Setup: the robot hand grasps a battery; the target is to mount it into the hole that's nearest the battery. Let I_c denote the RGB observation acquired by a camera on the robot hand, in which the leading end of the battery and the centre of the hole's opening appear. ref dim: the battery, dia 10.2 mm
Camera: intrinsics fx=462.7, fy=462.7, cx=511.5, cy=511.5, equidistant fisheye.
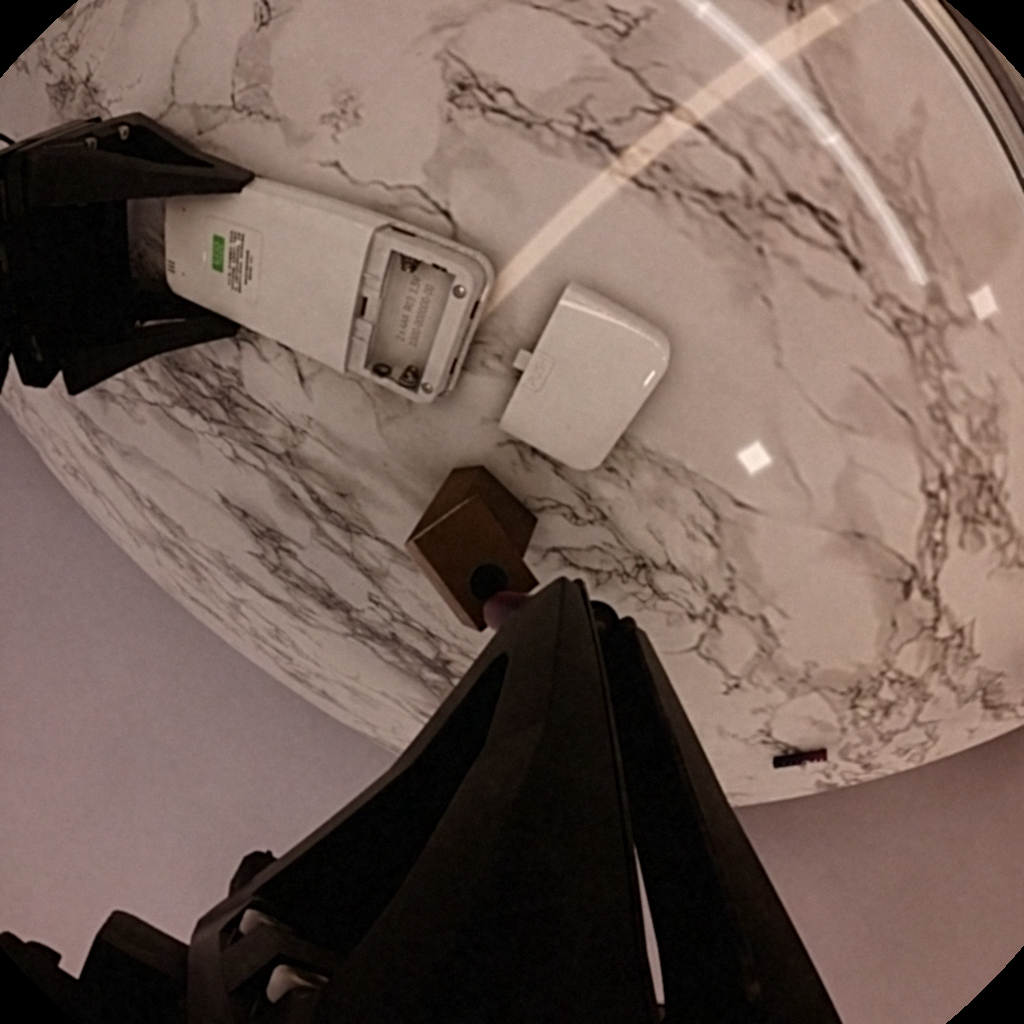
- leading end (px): (503, 612)
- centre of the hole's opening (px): (489, 583)
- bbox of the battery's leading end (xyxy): [482, 591, 522, 633]
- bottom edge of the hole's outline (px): (486, 602)
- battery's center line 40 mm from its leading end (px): (585, 630)
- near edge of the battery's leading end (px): (482, 609)
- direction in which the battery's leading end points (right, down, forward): [-0.35, 0.12, 0.93]
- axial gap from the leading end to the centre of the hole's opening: 27.3 mm
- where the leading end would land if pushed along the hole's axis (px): (473, 605)
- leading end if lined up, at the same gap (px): (522, 585)
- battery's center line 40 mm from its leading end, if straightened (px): (583, 630)

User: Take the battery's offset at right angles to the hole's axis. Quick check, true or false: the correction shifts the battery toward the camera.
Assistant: False

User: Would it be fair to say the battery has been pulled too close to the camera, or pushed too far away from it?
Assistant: pulled

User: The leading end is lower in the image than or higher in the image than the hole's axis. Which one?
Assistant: lower

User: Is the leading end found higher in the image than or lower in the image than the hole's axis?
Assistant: lower
